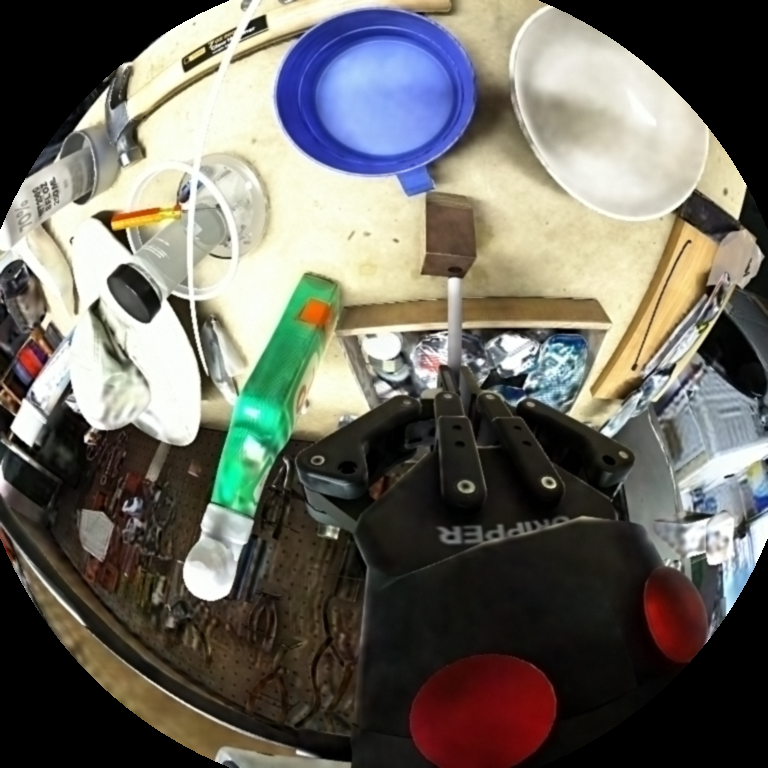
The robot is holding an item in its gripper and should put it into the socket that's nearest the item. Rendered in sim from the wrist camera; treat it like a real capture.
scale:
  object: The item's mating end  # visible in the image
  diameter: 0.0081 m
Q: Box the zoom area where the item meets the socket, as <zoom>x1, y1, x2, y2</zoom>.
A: <zoom>400, 240, 500, 340</zoom>
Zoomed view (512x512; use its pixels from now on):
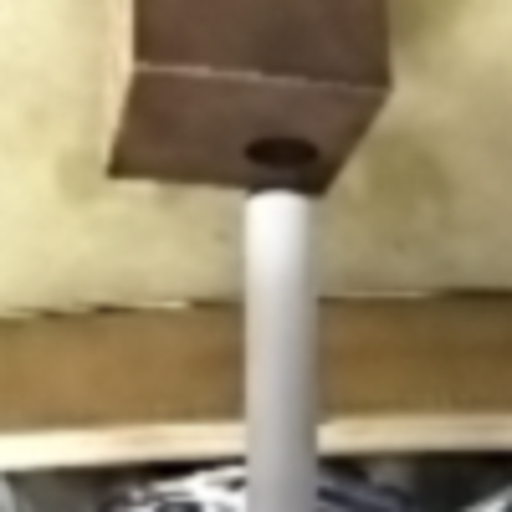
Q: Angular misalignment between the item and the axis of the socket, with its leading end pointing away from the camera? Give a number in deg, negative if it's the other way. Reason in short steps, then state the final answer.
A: If it were straight, the item would be seen about 67° from end-on
It's seen about 69° from end-on
Its rear end leans 69 - 67 = 2° away from the camera, so its leading end points towards the camera
Final answer: -2
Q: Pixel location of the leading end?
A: (278, 194)
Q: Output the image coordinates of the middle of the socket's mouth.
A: (281, 152)
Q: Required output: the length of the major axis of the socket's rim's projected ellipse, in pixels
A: 74
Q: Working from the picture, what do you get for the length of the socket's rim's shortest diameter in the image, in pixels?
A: 30
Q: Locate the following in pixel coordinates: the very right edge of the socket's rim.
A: (319, 153)
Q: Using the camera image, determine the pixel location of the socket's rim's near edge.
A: (281, 136)
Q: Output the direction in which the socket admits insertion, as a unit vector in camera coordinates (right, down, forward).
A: [0.05, -1.00, 0.02]
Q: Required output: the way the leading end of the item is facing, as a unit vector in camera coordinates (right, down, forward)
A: [0.03, -1.00, -0.02]
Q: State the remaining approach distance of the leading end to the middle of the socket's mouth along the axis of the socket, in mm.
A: 7.2 mm
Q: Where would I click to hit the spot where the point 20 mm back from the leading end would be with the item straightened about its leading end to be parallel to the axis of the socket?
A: (279, 355)
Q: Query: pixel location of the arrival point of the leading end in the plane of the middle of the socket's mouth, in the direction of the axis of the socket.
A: (277, 139)
